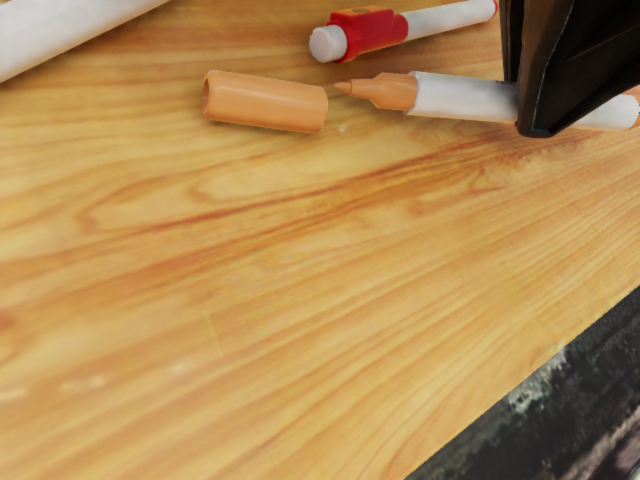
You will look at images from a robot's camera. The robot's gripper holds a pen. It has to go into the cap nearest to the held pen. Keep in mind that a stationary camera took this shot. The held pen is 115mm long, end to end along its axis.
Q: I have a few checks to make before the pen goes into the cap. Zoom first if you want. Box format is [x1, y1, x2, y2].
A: [270, 0, 440, 170]
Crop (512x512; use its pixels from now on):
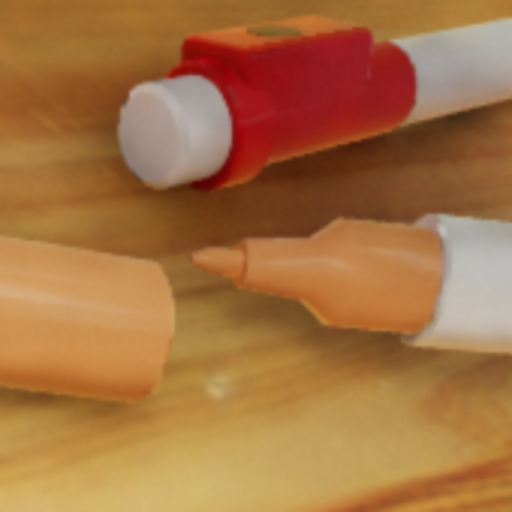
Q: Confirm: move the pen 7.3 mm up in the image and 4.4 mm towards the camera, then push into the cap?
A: Not yet. That move goes the wrong way. Tilt the pen's rear end 4° down in the image and 8° away from the camera, pivoting on its leading end. Move the pen 7.3 mm down in the image and 4.4 mm towards the camera. Then slide it straight in.
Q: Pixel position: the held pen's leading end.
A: [190, 258]
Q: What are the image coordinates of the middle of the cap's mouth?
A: [145, 333]
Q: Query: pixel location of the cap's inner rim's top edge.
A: [155, 272]
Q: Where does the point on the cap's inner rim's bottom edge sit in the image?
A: [137, 393]
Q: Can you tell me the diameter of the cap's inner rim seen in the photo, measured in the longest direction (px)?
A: 121 px
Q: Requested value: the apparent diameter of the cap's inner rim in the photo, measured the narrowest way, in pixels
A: 49 px
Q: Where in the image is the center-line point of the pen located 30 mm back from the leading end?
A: [469, 285]
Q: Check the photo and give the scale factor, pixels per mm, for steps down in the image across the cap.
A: 11.2
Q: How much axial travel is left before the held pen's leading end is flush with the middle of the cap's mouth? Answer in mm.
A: 5.5 mm
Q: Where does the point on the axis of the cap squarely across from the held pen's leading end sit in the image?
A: [198, 341]
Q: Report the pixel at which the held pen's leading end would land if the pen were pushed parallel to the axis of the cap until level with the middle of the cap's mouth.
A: [138, 249]
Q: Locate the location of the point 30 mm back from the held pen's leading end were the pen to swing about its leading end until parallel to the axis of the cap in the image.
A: [444, 303]
